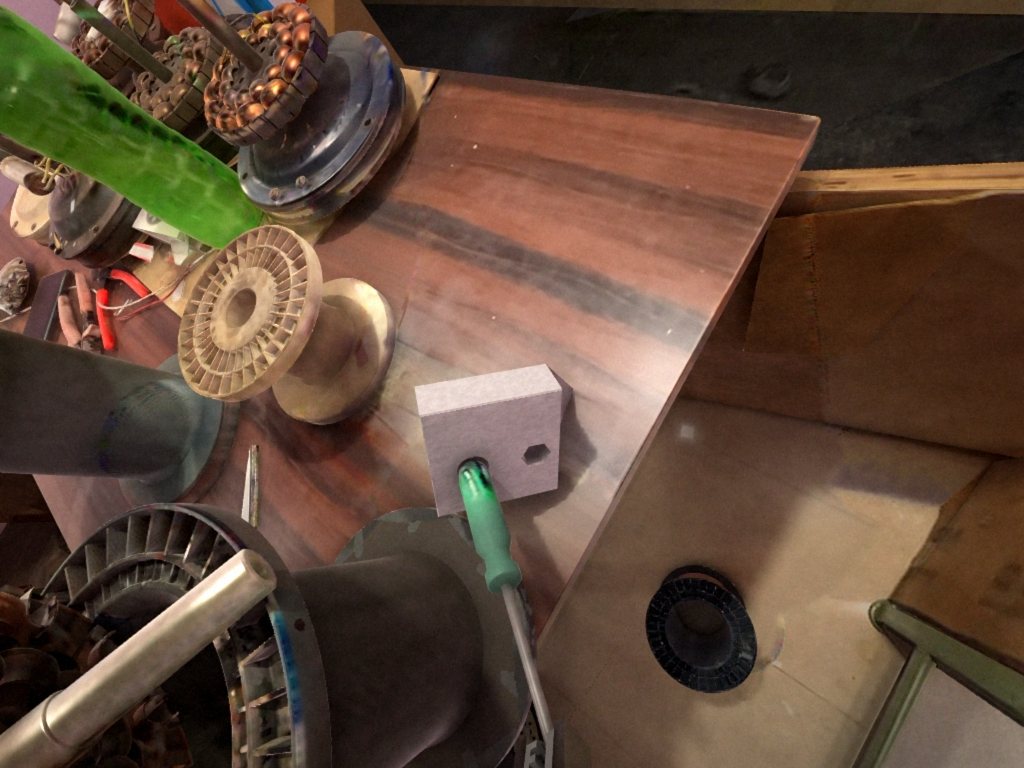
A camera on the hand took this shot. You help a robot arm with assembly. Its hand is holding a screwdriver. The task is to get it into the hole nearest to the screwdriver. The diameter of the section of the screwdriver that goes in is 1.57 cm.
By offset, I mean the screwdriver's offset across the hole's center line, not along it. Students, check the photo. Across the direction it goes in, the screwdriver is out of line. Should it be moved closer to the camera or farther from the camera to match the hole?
Farther
